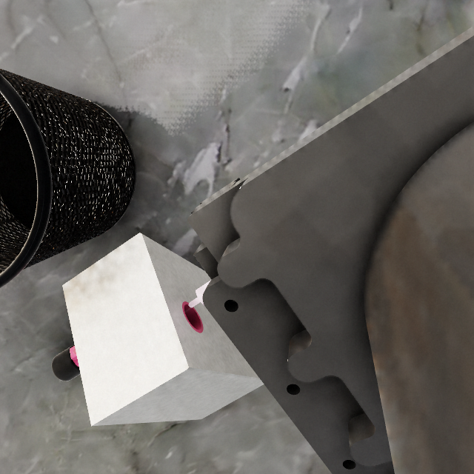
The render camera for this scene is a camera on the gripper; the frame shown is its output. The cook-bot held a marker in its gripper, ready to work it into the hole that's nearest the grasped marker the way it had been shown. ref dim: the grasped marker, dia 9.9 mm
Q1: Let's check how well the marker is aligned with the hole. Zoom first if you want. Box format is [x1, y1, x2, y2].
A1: [140, 250, 240, 350]
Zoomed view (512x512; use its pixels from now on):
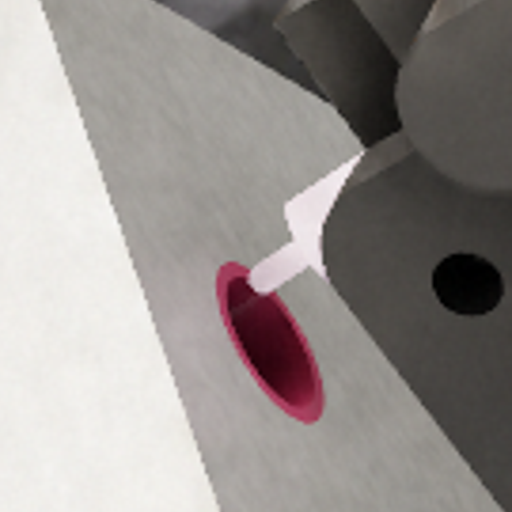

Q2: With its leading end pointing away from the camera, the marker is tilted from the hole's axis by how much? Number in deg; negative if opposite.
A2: -3

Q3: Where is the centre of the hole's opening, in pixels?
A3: x=271, y=341

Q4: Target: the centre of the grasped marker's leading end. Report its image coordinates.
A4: x=251, y=286

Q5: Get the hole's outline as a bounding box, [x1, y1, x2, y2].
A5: [225, 276, 314, 408]

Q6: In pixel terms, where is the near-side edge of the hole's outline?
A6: x=247, y=357

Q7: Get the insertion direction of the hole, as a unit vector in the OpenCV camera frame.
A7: [-0.83, 0.53, 0.18]

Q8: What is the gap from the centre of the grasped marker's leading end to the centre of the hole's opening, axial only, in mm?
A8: 1.2
